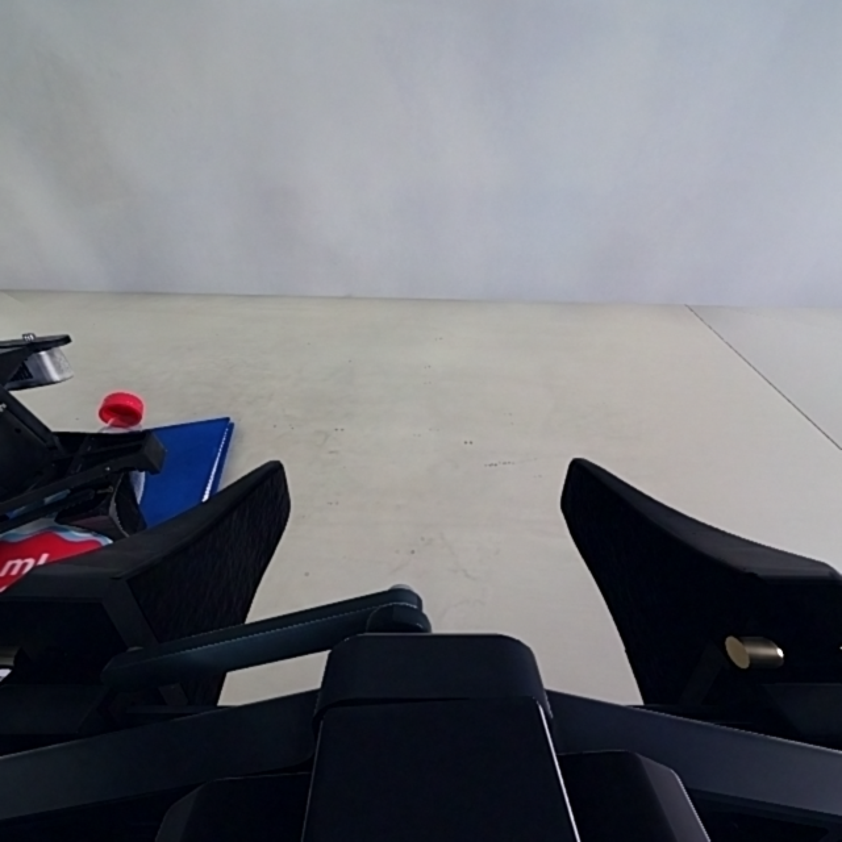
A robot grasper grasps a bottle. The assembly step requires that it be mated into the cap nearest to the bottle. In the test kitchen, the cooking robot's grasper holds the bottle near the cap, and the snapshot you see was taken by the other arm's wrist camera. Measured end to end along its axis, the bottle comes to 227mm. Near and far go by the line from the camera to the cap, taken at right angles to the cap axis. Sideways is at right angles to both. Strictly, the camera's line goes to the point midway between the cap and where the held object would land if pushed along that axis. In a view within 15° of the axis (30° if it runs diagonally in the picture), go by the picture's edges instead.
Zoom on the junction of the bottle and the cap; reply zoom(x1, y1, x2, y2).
zoom(70, 330, 210, 470)
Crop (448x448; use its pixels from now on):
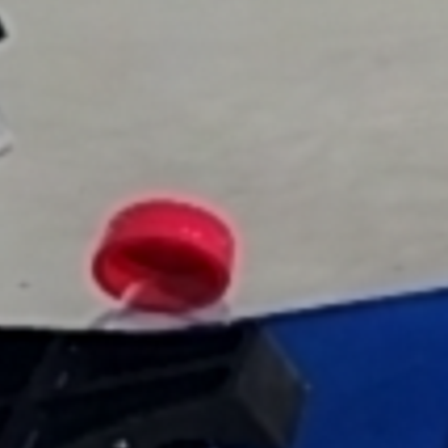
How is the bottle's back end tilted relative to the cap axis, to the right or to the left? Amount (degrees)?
left, 7 degrees
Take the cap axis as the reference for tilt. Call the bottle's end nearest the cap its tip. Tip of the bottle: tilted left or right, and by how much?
Right by 7°
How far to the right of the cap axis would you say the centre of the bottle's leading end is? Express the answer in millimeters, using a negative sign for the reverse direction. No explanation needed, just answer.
5.5
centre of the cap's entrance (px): x=162, y=275
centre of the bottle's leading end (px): x=177, y=310
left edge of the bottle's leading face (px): x=122, y=298
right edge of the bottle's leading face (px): x=230, y=322
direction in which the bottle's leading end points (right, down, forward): [-0.28, -0.63, 0.73]
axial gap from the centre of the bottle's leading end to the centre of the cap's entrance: 12.9 mm
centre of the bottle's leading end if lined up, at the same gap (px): x=153, y=306
